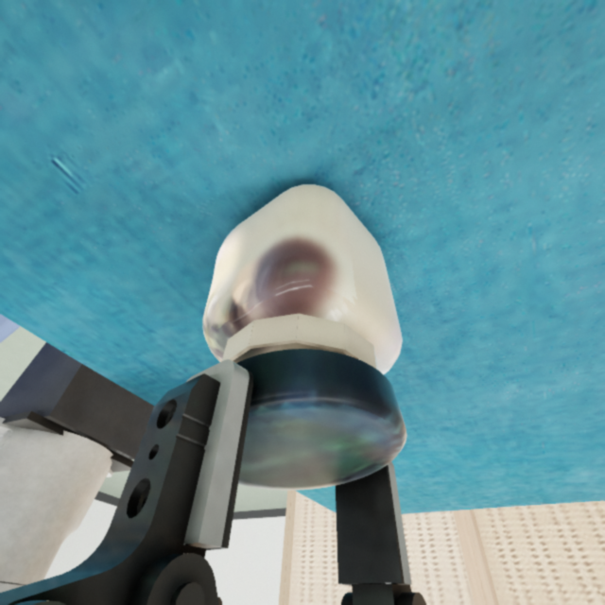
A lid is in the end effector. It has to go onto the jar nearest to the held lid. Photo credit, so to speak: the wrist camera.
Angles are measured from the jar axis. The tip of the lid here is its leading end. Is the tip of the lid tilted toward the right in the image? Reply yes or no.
no
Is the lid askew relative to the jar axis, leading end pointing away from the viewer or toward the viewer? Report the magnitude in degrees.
3 degrees away
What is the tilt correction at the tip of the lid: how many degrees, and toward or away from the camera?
3° toward the camera
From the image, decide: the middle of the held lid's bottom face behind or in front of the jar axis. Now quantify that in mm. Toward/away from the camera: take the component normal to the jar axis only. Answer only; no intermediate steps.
5.2 mm in front
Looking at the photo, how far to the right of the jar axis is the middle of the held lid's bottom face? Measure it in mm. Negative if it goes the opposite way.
-0.5
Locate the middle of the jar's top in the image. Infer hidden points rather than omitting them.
[299, 391]
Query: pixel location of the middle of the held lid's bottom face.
[296, 412]
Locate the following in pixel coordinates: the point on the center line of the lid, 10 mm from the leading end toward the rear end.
[296, 441]
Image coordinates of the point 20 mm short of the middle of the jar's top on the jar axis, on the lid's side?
[295, 445]
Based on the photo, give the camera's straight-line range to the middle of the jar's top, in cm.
12.7 cm
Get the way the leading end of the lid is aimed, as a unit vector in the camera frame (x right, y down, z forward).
[-0.03, -0.68, 0.74]
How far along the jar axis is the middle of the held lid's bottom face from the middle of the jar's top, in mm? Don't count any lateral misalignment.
11.0 mm
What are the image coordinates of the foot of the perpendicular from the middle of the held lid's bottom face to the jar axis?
[296, 419]
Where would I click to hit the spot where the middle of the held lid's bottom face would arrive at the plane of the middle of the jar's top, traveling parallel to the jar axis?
[298, 383]
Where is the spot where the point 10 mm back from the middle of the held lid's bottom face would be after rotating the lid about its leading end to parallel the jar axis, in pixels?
[293, 441]
